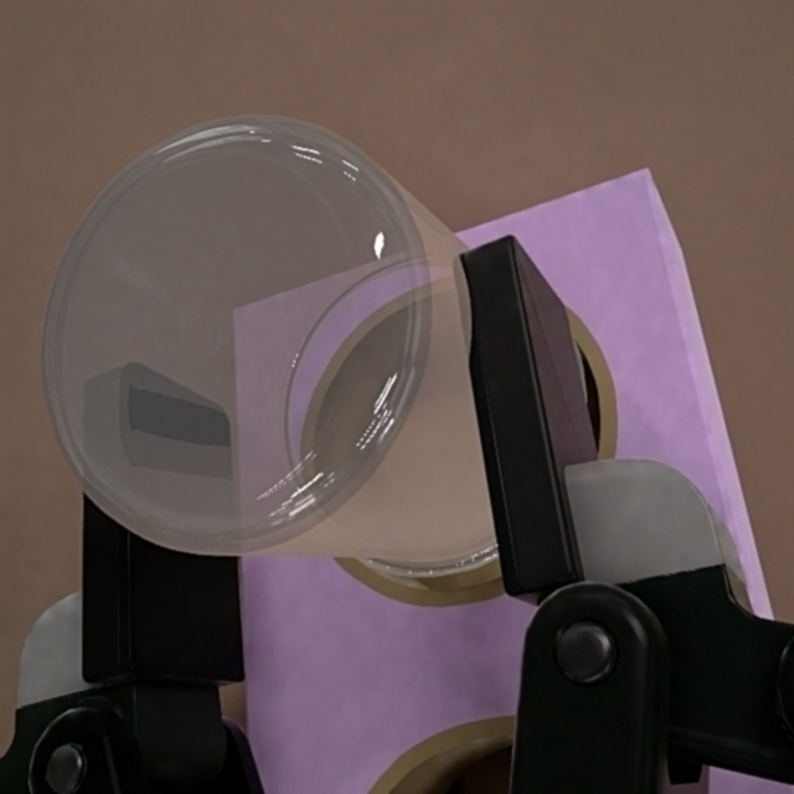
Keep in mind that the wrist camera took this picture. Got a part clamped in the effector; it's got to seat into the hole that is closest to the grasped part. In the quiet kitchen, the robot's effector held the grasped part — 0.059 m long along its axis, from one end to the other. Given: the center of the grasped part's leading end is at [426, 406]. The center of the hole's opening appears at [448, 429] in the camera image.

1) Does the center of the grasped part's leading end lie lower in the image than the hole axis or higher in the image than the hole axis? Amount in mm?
0 mm
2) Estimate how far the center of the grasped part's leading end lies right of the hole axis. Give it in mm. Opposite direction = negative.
1
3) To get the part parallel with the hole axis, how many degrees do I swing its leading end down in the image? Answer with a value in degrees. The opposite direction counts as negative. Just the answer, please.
9.2
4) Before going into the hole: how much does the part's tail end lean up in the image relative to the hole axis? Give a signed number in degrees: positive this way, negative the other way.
-9.2
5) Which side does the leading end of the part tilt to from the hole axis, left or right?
left
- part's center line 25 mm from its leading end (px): [353, 376]
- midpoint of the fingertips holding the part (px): [322, 323]
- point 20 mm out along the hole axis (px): [394, 389]
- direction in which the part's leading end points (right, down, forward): [0.40, 0.16, 0.90]
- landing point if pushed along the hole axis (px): [454, 427]
